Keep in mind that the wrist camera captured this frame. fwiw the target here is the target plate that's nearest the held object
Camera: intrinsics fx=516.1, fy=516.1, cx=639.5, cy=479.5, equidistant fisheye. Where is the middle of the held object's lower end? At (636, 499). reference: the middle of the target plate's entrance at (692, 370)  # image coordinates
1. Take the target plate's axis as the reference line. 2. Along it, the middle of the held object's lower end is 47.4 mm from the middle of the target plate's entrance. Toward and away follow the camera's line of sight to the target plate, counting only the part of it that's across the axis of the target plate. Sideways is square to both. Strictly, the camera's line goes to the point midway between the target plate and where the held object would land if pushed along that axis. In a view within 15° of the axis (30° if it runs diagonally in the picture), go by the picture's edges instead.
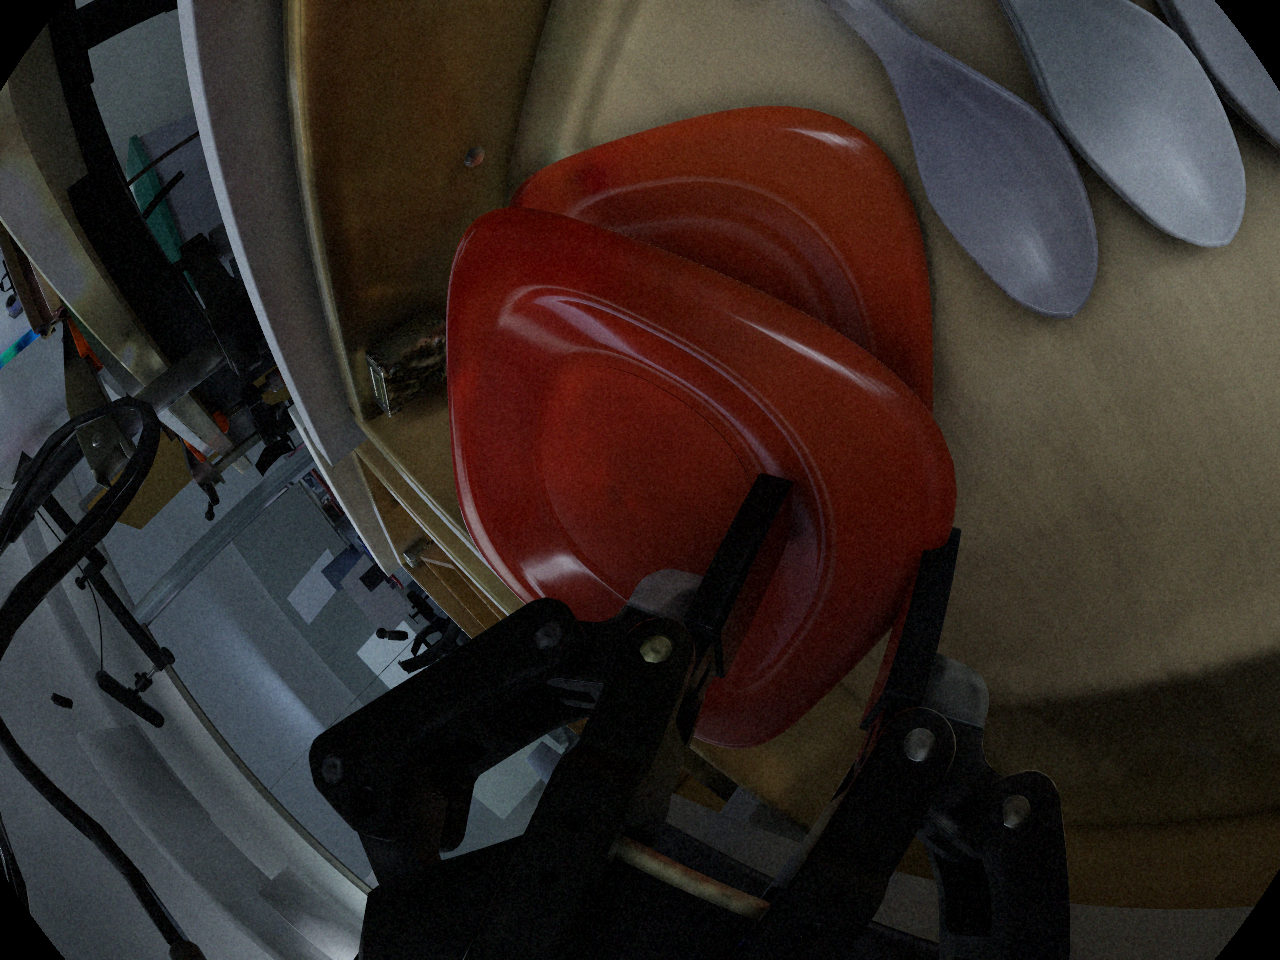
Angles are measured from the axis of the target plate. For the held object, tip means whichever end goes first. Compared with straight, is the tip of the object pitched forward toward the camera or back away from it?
The tip is pitched back away from the camera.

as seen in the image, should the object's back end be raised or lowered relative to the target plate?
it should be lowered.

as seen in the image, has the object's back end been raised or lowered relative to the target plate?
it's been raised.

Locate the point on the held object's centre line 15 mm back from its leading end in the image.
(602, 525)

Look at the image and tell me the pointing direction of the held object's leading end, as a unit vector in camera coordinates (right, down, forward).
[0.62, -0.44, 0.65]

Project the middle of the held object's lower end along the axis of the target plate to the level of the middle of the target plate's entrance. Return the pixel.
(720, 410)

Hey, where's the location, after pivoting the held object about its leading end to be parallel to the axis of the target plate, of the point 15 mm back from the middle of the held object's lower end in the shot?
(603, 534)
